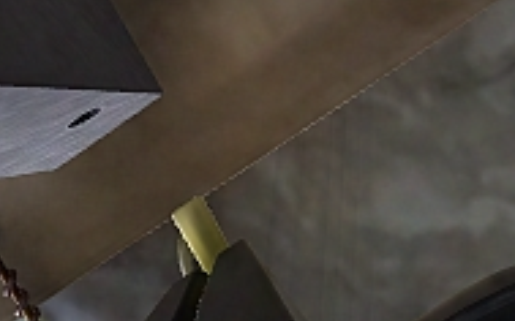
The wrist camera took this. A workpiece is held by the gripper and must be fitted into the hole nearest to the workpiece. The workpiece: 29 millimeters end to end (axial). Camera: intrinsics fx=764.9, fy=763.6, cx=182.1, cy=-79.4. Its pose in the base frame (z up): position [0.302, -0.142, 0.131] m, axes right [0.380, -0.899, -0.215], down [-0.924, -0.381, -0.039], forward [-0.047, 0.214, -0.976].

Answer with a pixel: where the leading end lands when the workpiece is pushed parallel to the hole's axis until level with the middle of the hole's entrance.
(121, 89)

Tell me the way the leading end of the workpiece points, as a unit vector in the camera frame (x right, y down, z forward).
[-0.51, -0.77, 0.38]

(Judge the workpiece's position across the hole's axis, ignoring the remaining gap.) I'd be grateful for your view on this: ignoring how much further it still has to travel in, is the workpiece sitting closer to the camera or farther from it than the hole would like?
closer

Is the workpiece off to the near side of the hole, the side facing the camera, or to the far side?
near

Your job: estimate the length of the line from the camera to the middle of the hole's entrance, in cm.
11.0 cm

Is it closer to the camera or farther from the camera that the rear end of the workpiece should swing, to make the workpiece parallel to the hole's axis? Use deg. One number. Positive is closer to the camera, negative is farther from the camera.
-1.0

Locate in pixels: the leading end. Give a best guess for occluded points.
(186, 204)

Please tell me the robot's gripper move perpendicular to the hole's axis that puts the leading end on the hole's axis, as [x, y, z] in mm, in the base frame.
[-5.9, 3.4, -0.8]

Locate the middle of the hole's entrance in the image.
(85, 117)

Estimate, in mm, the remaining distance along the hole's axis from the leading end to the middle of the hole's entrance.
17 mm

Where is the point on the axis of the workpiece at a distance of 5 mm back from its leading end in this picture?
(206, 240)

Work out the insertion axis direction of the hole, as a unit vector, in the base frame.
[0.51, 0.83, -0.22]

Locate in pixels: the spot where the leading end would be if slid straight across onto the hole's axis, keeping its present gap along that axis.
(146, 231)
